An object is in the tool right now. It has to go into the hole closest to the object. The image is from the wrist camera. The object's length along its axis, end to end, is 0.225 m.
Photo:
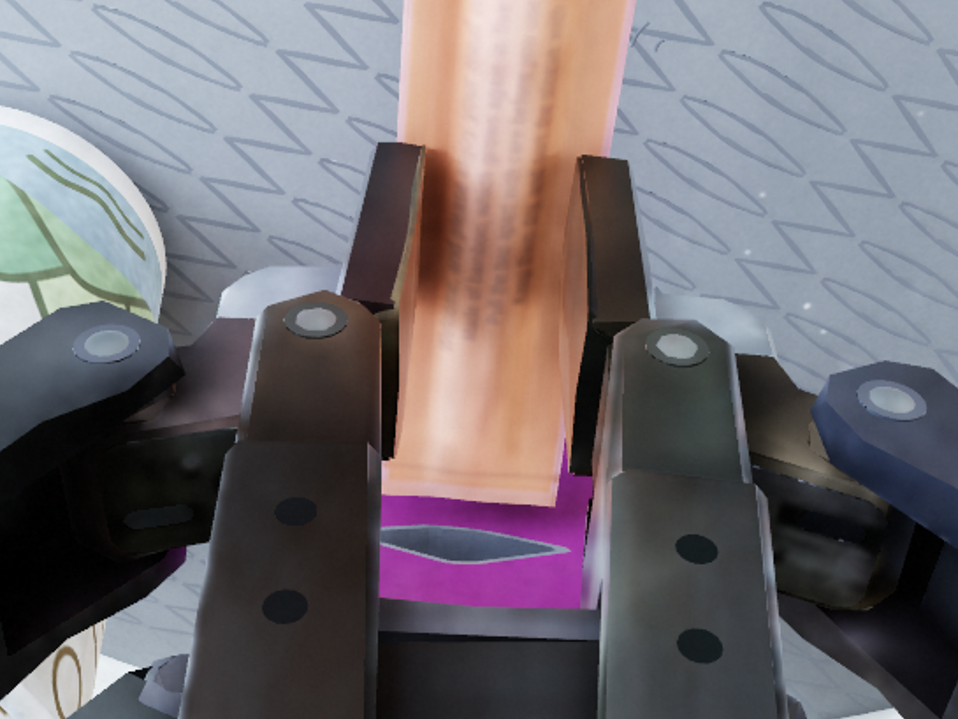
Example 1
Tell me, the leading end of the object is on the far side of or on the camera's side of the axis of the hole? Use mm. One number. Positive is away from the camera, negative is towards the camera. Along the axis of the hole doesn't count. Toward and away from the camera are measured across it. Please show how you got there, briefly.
Leading end at (467, 499), hole at (463, 545)
Gap along the axis ≈ 8.4 mm
Pushed straight in, it lands at (463, 537)
Its miss has a component of 7.8 px away from the camera
Scale that way ≈ 4.94 px/mm
Offset = 7.8 / 4.94 = 1.6 mm
Final answer: 1.6
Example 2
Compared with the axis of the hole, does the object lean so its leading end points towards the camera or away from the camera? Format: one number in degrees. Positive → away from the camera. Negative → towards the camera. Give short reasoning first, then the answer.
If it were straight, the object would be seen about 44° from end-on
It's seen about 46° from end-on
Its tail end leans 46 - 44 = 2° away from the camera, so its leading end points towards the camera
Final answer: -2
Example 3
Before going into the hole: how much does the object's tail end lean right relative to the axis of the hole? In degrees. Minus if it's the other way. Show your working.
Leading end at (467, 499)
50 mm back along its center line: (496, 215)
If it were straight, that would be at (495, 223)
The difference has a component of 0.4 px right
At about 7.96 px/mm, that's 0.4 / 7.96 = 0.1 mm
Its tail end leans asin(0.1 / 50) = 0° that way
Final answer: 0
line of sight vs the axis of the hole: 42°
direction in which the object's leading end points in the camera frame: [-0.06, 0.80, 0.60]
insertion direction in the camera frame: [-0.06, 0.78, 0.62]
